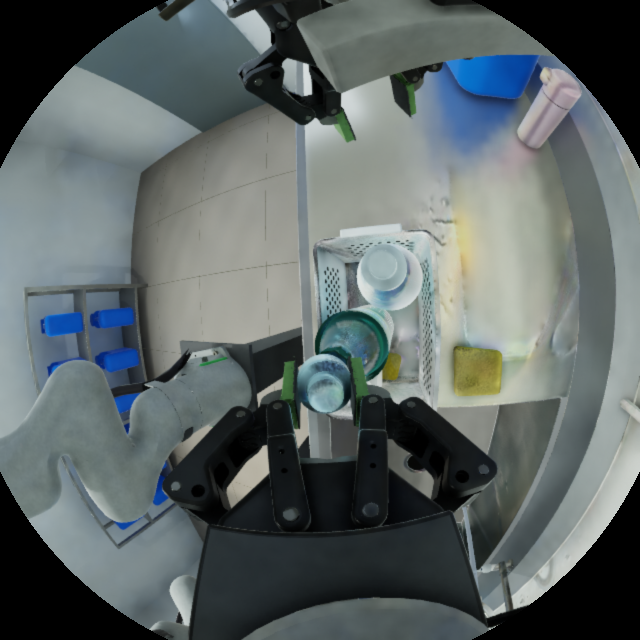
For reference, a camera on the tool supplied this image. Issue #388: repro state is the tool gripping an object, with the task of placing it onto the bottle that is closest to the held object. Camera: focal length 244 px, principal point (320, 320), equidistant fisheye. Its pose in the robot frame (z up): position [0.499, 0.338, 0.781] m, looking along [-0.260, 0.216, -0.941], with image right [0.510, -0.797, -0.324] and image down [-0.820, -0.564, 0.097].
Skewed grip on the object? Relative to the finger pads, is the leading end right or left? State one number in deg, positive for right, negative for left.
-1

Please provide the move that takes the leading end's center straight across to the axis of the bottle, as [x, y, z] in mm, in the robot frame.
[-2.4, 2.5, 0.0]

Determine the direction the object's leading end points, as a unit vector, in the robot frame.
[-0.26, 0.23, -0.94]

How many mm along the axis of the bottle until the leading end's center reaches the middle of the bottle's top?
28.8 mm

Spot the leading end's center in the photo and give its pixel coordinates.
(323, 379)

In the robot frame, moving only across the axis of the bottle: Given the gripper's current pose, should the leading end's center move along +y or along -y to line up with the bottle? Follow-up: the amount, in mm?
2.5 mm +y

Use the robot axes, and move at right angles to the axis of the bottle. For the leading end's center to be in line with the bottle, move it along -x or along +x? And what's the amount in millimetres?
2.4 mm -x

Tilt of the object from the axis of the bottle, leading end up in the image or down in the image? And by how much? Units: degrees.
5° down

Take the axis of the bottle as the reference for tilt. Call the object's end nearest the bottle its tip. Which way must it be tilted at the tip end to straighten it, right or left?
right

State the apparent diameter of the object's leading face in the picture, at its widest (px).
52

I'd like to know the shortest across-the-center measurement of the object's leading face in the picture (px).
50

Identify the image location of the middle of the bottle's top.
(331, 367)

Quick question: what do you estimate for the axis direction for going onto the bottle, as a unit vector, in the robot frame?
[0.00, 0.00, -1.00]

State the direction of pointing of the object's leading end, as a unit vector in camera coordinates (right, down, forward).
[-0.01, -0.01, 1.00]
